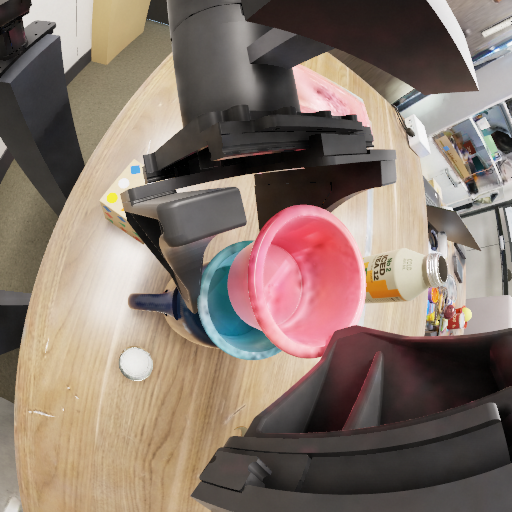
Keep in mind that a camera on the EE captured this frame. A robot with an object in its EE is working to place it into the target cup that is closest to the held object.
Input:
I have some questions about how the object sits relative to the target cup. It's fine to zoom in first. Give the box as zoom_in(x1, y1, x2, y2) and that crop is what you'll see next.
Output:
zoom_in(120, 190, 360, 430)
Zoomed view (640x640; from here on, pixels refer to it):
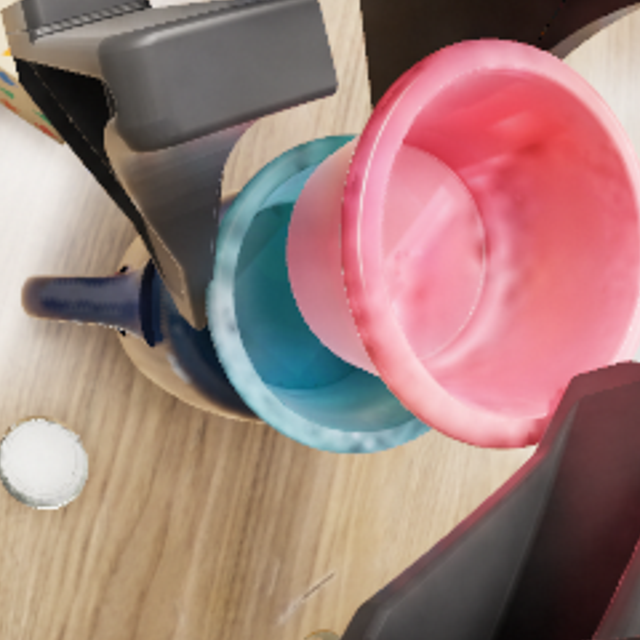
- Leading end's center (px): (393, 253)
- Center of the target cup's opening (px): (370, 293)
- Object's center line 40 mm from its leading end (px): (512, 242)
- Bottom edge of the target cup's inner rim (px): (381, 430)
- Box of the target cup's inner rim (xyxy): [234, 155, 482, 431]
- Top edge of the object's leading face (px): (384, 137)
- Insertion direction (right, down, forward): [-0.44, 0.17, 0.88]
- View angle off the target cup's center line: 27°
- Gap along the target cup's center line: 7.2 mm
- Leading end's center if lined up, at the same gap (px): (384, 292)

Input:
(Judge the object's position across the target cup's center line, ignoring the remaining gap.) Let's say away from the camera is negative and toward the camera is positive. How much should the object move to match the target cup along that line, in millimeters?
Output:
+3.2 mm

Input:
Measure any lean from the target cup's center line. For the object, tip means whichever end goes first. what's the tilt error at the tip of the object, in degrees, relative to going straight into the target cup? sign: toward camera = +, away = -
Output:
+2°

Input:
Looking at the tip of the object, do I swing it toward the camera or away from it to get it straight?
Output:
Away

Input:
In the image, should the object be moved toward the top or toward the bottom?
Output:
Bottom

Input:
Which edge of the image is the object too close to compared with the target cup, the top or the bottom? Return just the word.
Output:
top

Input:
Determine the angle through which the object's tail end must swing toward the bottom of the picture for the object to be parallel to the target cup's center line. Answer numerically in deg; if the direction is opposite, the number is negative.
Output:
-1
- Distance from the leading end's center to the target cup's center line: 9.0 mm
